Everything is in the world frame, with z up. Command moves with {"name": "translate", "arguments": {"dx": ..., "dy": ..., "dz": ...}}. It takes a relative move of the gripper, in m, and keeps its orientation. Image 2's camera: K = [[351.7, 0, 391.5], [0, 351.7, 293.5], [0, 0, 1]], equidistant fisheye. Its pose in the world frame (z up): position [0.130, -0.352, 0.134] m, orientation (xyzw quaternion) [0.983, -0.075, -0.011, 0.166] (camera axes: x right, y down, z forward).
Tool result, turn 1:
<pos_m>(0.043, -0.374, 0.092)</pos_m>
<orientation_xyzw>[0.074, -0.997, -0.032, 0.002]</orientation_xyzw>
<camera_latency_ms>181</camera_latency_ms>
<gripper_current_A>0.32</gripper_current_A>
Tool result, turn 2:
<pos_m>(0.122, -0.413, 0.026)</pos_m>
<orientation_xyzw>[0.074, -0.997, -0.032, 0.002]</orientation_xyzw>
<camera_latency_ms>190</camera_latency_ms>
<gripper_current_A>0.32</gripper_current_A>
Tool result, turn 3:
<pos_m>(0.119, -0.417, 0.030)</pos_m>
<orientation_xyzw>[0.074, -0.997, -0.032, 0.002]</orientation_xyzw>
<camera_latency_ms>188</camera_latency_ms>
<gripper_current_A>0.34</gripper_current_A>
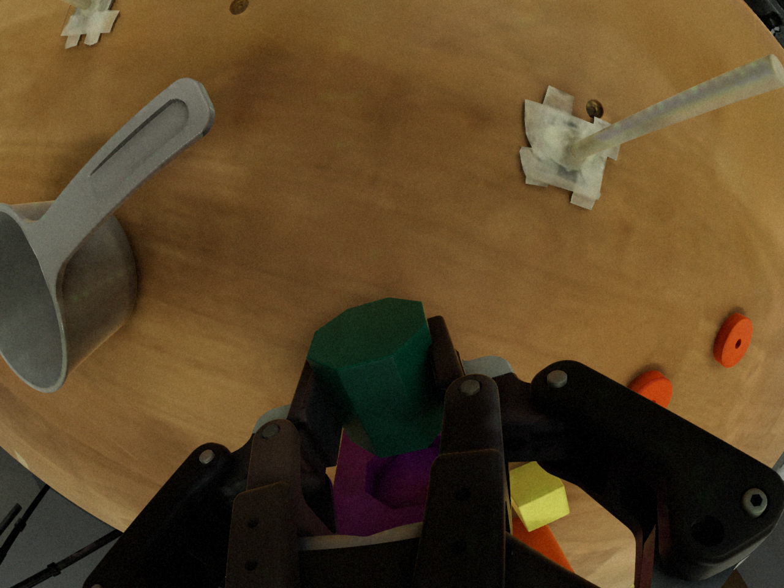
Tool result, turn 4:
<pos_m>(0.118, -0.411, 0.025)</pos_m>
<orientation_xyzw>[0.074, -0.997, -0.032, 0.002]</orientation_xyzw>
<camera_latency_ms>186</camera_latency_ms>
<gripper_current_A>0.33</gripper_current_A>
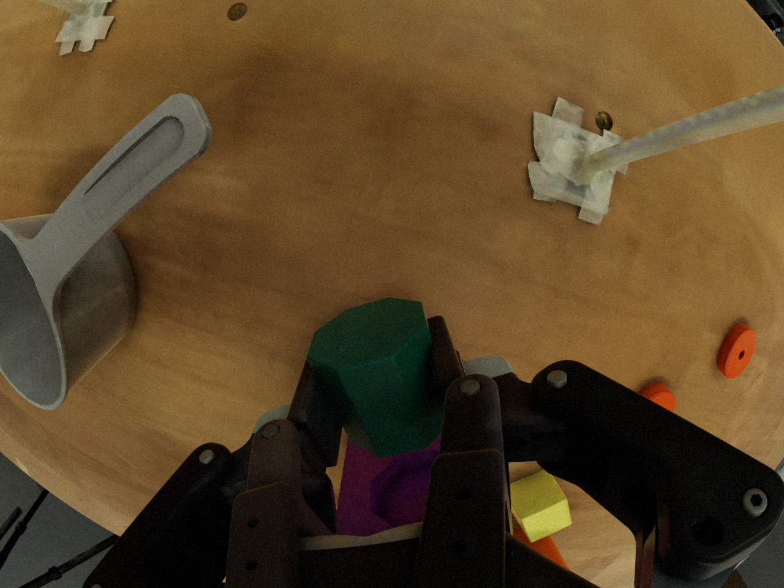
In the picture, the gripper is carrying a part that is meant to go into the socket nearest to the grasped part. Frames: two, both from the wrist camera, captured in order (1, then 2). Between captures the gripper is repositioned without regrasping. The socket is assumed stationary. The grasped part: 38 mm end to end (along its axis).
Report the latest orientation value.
[0.074, -0.997, -0.032, 0.002]
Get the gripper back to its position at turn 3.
{"name": "translate", "arguments": {"dx": 0.001, "dy": -0.006, "dz": 0.005}}
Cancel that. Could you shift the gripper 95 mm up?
{"name": "translate", "arguments": {"dx": 0.000, "dy": 0.000, "dz": 0.095}}
